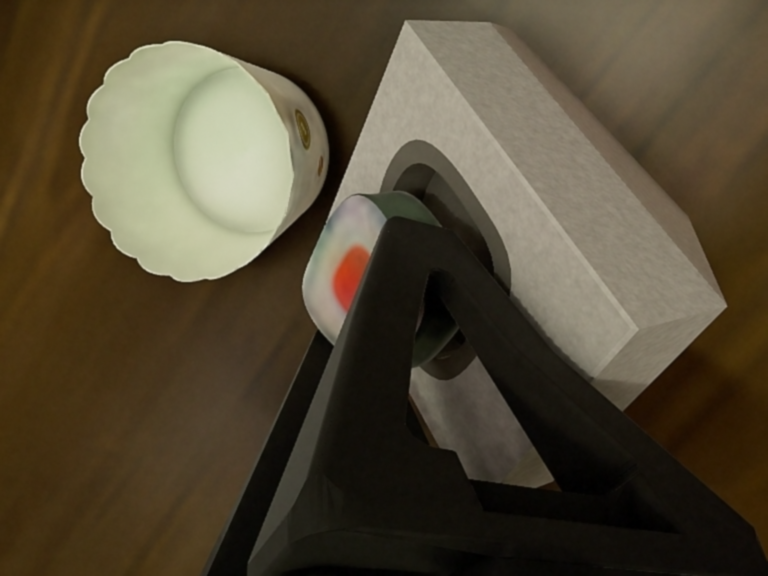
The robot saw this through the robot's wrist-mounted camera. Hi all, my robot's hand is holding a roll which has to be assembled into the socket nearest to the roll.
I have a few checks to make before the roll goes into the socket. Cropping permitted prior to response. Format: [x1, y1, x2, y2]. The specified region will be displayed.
[310, 100, 690, 480]
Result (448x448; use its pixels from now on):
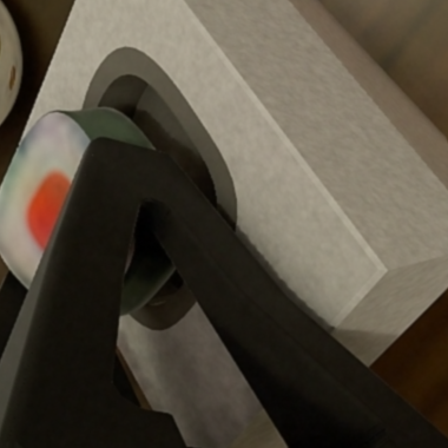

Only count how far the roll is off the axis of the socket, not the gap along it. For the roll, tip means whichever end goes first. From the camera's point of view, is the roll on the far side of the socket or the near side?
The far side

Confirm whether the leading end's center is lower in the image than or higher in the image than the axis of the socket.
lower

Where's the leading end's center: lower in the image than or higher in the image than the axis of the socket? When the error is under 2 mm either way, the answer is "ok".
lower

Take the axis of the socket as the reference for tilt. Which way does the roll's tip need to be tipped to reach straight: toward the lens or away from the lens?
Toward the lens, by 9°.

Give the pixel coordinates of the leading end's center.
[116, 212]

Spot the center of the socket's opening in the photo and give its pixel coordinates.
[140, 192]

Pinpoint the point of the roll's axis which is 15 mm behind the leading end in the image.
[51, 222]

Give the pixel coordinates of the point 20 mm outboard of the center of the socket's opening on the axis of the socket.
[43, 208]

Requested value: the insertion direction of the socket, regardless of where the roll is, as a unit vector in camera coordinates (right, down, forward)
[0.84, -0.15, 0.52]

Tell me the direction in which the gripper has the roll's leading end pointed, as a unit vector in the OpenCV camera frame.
[0.75, -0.12, 0.65]

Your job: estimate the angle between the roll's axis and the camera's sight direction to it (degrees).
48 degrees

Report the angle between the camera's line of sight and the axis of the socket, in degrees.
55 degrees

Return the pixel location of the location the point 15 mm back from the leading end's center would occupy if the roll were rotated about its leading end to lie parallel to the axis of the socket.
[43, 225]

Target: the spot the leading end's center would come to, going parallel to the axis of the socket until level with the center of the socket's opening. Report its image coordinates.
[133, 209]

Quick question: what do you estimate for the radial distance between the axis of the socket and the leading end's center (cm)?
0.41 cm
